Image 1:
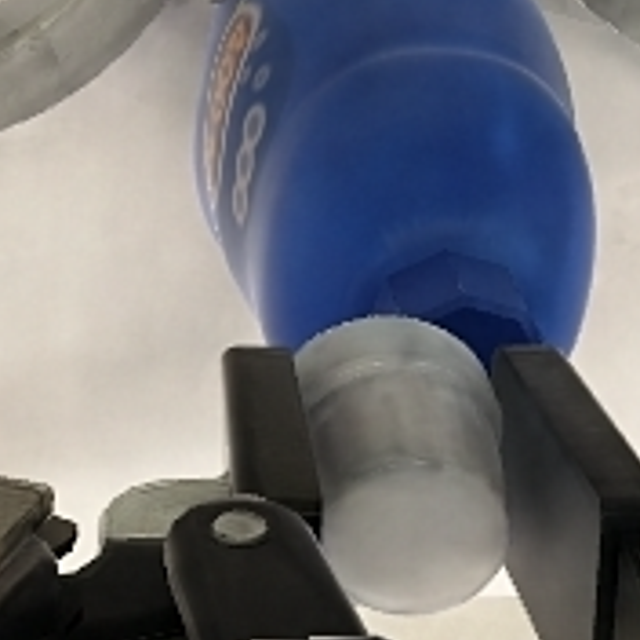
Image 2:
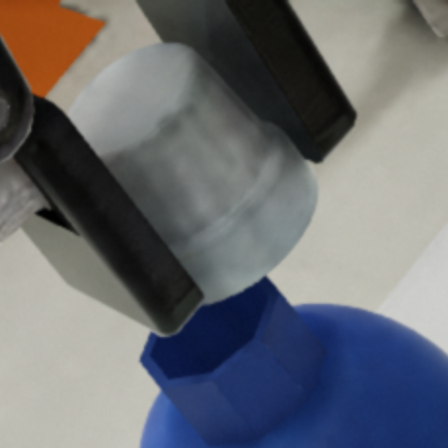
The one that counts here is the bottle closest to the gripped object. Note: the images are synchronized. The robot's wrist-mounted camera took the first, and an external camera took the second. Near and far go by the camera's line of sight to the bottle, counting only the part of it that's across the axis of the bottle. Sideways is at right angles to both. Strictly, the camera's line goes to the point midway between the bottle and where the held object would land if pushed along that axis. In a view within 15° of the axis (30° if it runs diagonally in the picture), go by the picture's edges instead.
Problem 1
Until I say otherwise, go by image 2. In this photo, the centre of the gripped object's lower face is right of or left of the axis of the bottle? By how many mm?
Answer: right, 9.1 mm
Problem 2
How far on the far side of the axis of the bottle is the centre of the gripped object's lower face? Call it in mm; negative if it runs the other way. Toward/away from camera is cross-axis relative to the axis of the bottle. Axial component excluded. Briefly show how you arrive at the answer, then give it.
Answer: Image 2: leading end at (231, 231), bottle at (209, 325)
Image 1: leading end at (380, 412), bottle at (466, 371)
Let g be the gap along the axis, d the offset away from image 2's camera, and s the offset to the right in image 2
s ≈ 9.1 mm
In image 2 it looks 7.1 mm out along the axis: 0.82 g + 0.57 d - 0.01 s = 7.1
In image 1 it looks -10.3 mm across the axis (right is positive): -0.65 d - 0.76 s = -10.3
Solving: g = 5.2 mm, d = 5.2 mm
Final answer: 5.2
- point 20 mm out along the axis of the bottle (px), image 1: (505, 471)
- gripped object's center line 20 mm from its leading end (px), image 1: (409, 520)
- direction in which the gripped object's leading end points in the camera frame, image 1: [0.05, -0.38, 0.92]
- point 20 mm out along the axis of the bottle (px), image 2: (120, 215)
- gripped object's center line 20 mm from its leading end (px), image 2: (143, 119)
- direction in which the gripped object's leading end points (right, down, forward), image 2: [0.52, 0.64, 0.57]
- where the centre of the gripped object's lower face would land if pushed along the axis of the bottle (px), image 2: (253, 259)
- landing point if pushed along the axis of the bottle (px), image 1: (373, 388)
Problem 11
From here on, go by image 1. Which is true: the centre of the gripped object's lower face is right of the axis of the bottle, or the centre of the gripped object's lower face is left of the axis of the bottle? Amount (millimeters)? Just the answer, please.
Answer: left, 10.4 mm
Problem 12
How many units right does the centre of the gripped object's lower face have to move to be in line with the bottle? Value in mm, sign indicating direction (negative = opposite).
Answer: 10.4
